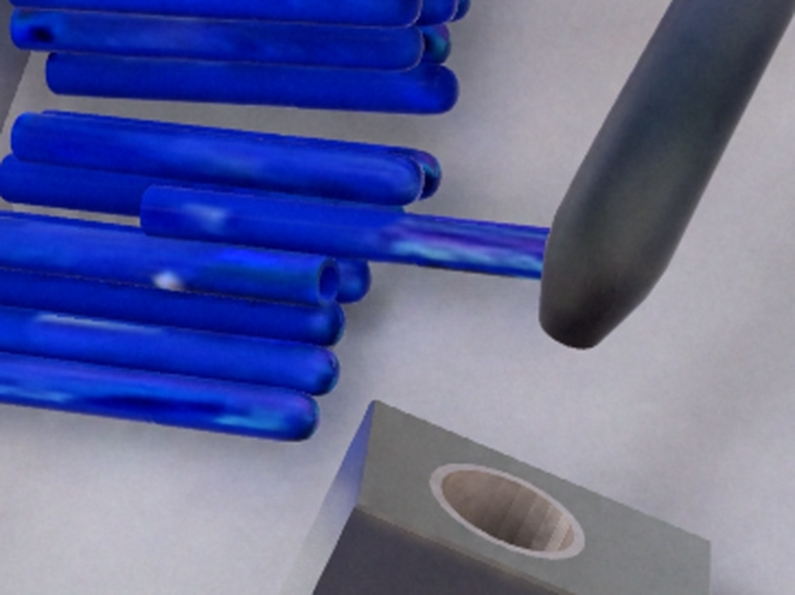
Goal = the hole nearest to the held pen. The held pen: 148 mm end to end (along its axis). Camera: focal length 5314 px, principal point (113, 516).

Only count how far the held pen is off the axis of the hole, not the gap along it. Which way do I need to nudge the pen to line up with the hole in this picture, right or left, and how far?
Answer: Right, 2.8 mm
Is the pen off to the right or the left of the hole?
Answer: It's off to the left.
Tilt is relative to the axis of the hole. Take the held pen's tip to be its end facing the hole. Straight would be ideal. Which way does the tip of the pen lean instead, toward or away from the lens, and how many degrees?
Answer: Away from the lens, 2°
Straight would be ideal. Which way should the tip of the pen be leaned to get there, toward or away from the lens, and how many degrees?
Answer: Toward the lens, 2°
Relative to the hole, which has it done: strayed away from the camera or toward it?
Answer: toward
